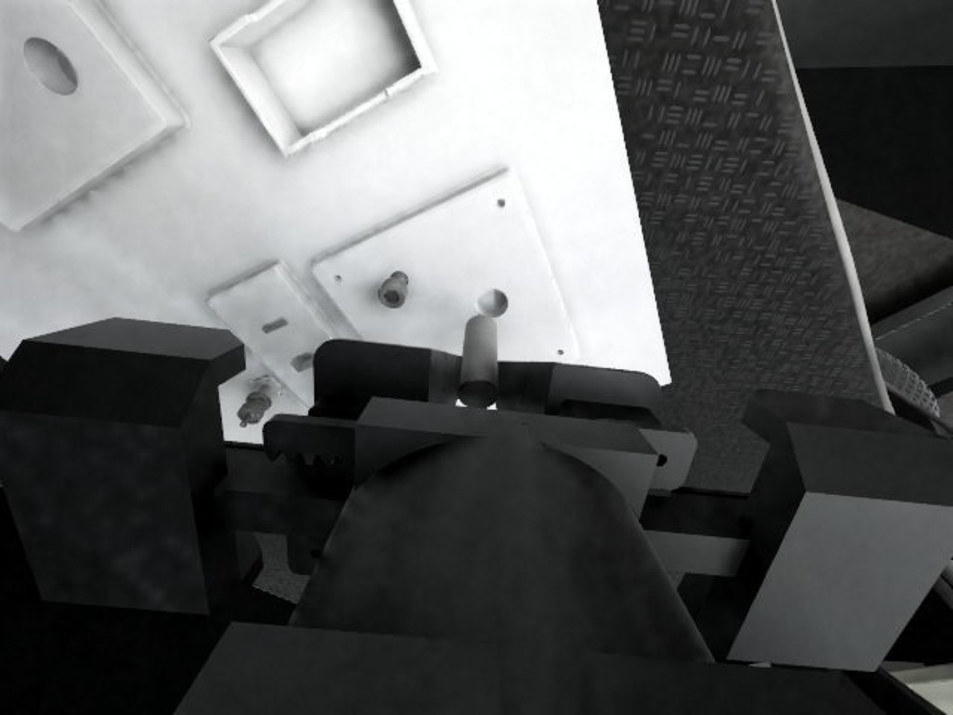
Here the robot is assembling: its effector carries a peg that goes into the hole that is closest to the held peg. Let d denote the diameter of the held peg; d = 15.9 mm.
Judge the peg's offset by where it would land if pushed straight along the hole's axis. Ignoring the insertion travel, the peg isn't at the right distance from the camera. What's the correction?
Bring it closer to the camera.
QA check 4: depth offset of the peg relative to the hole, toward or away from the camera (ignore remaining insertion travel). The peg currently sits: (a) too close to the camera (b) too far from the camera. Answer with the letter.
b
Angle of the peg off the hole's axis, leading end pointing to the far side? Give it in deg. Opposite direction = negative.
0
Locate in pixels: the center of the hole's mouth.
[491, 303]
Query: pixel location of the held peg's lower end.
[481, 328]
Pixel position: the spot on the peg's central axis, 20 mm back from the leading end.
[480, 351]
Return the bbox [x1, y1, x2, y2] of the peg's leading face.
[465, 314, 497, 341]
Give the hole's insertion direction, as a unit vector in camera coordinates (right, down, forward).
[0.02, -0.60, 0.80]
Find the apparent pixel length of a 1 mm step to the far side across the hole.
1.7
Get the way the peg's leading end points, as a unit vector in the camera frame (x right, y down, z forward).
[0.04, -0.60, 0.80]
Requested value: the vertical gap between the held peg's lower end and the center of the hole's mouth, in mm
18
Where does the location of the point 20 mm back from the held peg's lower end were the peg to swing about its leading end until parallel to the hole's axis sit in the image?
[480, 351]
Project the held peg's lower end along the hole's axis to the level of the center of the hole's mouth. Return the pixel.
[481, 309]
